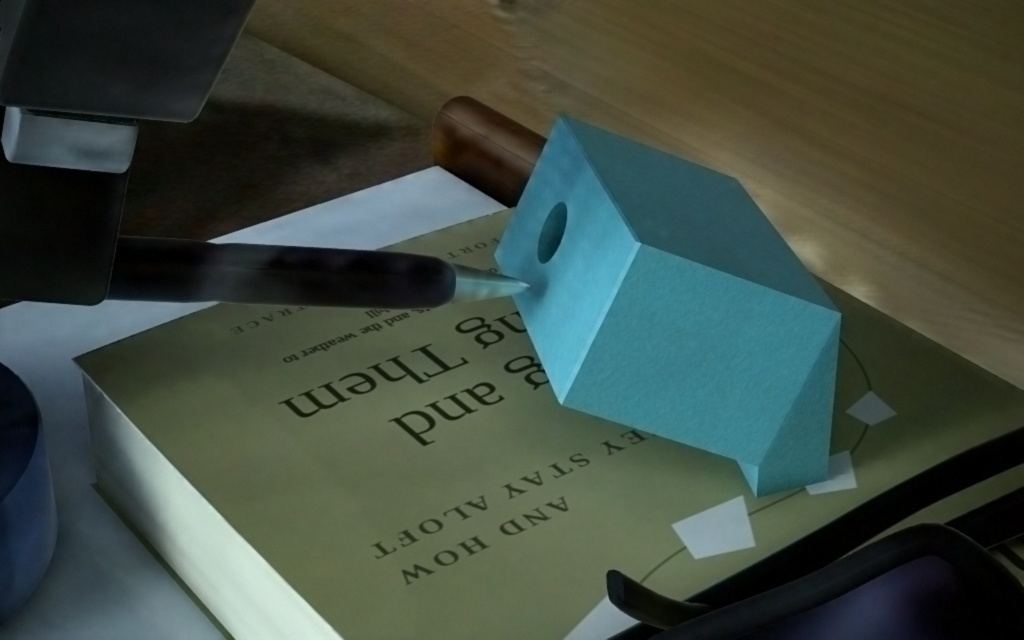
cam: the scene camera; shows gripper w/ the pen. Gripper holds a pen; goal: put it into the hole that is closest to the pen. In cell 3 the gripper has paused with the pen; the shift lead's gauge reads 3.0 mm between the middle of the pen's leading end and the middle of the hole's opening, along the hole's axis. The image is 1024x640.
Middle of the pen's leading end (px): [531, 287]
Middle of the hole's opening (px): [552, 232]
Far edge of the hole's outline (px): [541, 229]
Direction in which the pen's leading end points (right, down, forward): [0.93, 0.04, 0.35]
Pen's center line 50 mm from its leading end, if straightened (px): [259, 196]
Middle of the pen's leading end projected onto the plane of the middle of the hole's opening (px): [546, 292]
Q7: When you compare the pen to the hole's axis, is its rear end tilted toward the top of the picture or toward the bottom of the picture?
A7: Down
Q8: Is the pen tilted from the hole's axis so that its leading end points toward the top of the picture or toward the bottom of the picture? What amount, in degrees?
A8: Up, 15°
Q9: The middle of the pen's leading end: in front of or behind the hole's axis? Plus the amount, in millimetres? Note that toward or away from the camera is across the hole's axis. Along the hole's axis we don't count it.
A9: In front, 7 mm
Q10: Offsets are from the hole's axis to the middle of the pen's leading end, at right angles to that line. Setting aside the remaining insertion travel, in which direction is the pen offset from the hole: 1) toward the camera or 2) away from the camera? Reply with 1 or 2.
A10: 1
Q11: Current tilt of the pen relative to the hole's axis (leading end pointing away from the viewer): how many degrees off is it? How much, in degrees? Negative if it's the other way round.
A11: +3
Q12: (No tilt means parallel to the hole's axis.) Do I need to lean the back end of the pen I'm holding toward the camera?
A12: No.
